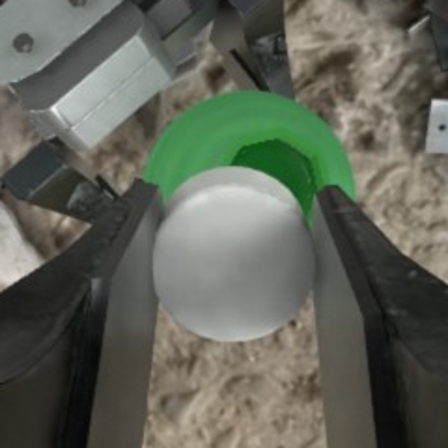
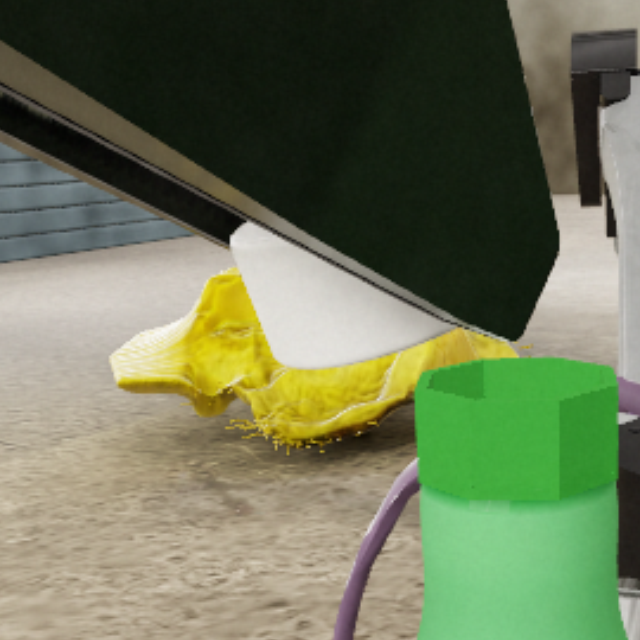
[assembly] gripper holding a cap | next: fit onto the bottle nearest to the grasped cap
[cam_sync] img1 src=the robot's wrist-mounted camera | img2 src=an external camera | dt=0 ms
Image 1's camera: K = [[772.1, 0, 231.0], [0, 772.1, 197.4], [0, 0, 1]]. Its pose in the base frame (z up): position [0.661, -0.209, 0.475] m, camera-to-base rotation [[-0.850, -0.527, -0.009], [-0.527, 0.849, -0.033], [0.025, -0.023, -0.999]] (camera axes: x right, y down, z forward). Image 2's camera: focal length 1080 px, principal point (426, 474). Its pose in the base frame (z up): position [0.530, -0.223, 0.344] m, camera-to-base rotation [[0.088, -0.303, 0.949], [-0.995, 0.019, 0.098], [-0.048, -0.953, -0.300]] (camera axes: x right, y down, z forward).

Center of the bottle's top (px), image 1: (273, 185)
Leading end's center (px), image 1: (231, 239)
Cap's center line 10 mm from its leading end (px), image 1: (232, 256)
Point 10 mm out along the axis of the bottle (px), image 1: (277, 183)
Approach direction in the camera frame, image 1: [-0.03, 0.02, 1.00]
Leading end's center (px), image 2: (395, 316)
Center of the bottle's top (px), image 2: (516, 377)
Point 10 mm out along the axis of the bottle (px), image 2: (513, 291)
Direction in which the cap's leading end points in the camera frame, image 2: [0.31, 0.86, 0.40]
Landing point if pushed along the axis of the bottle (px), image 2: (398, 377)
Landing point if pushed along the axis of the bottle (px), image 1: (231, 238)
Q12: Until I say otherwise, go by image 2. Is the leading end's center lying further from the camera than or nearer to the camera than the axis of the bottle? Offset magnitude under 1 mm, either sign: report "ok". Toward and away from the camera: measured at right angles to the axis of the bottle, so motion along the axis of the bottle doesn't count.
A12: Further
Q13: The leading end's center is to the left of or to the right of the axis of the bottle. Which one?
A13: Left
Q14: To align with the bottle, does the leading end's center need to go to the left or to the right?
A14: Right
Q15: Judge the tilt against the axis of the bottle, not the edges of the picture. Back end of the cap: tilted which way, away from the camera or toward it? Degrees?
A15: Toward the camera, 7°
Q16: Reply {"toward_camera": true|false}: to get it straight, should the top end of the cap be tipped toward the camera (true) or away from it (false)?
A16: {"toward_camera": false}
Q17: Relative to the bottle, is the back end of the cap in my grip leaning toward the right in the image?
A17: No
